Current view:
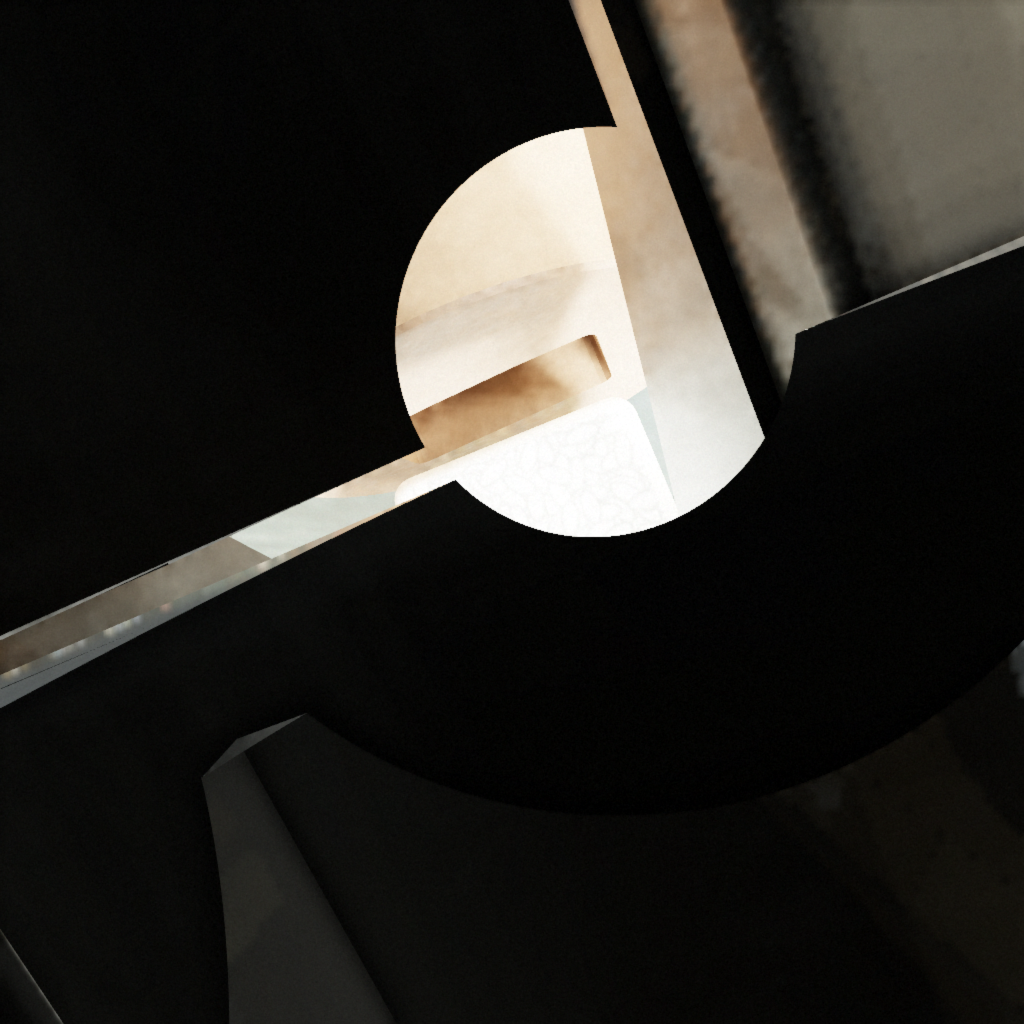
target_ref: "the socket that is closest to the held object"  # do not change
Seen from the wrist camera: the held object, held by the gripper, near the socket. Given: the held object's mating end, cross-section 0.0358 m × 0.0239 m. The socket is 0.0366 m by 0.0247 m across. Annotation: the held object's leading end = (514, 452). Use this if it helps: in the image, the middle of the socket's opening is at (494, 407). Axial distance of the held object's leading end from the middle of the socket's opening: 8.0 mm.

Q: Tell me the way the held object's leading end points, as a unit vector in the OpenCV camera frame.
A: [-0.35, -0.92, 0.16]
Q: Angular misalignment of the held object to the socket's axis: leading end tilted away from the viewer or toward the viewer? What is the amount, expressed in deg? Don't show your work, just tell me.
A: 0 degrees
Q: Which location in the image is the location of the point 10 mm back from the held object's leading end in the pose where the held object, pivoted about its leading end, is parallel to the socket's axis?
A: (538, 513)
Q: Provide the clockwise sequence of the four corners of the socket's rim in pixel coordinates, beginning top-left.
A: (356, 440), (594, 329), (612, 378), (420, 464)
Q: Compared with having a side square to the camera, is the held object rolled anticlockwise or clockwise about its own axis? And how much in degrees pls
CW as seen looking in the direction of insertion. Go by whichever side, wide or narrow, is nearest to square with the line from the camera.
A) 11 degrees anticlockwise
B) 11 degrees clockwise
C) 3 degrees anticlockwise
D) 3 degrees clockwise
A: C
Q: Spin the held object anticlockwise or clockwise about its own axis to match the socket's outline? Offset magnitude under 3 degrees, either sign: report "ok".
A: Anticlockwise
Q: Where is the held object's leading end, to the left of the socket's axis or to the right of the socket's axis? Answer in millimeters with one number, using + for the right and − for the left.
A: 0
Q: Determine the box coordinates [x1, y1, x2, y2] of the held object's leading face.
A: [387, 386, 621, 504]
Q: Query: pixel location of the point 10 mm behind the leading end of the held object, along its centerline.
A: (538, 513)
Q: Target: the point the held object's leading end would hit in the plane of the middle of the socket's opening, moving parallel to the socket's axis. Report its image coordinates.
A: (496, 405)
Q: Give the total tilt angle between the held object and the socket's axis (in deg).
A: 0 degrees
